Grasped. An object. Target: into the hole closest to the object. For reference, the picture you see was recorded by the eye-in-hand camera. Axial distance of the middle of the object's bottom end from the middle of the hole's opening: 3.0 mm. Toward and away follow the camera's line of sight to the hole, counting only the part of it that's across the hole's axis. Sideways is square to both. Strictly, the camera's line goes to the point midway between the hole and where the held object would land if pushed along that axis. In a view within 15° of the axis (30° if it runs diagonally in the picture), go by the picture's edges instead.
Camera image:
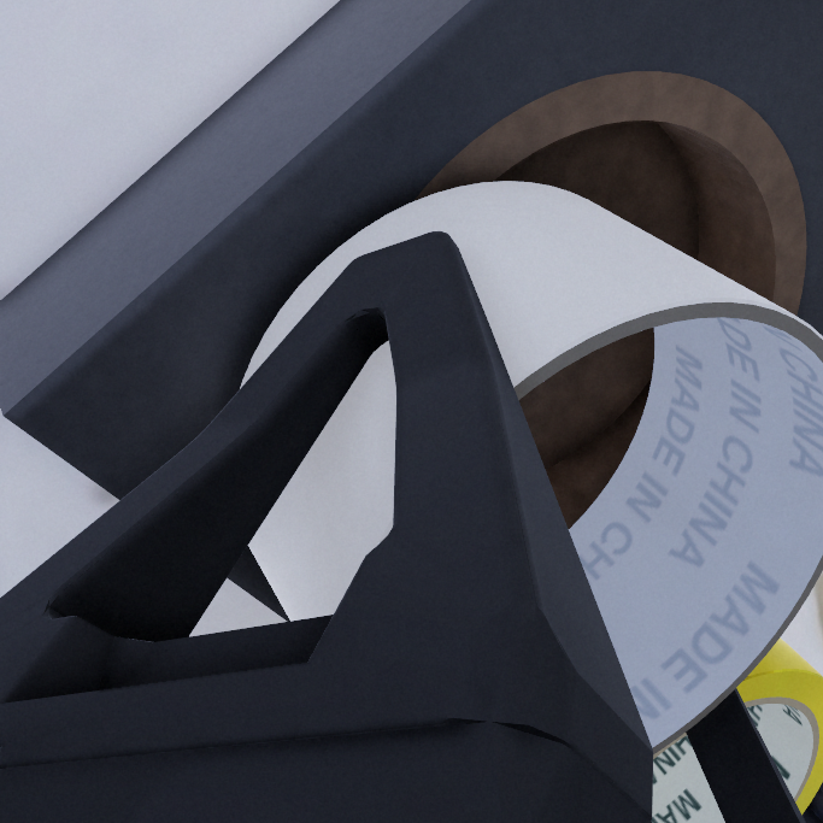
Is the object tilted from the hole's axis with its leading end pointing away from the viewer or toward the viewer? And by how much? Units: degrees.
Away, 1°
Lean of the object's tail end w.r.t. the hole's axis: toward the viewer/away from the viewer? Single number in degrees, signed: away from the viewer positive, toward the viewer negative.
-1
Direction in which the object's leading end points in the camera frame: [-0.47, -0.48, 0.74]
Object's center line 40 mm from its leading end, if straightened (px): (606, 563)
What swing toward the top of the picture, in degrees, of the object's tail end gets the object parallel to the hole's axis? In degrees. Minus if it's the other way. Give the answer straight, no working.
0
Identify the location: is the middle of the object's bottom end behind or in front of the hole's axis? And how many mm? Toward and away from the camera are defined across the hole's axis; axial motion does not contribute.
In front, 15.2 mm
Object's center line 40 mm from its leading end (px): (606, 560)
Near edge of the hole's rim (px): (453, 219)
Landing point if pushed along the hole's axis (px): (458, 412)
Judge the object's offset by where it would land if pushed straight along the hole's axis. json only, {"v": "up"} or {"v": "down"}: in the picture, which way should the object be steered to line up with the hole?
{"v": "up"}
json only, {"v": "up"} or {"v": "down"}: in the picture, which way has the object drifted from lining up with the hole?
{"v": "down"}
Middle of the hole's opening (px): (592, 357)
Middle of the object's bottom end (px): (466, 421)
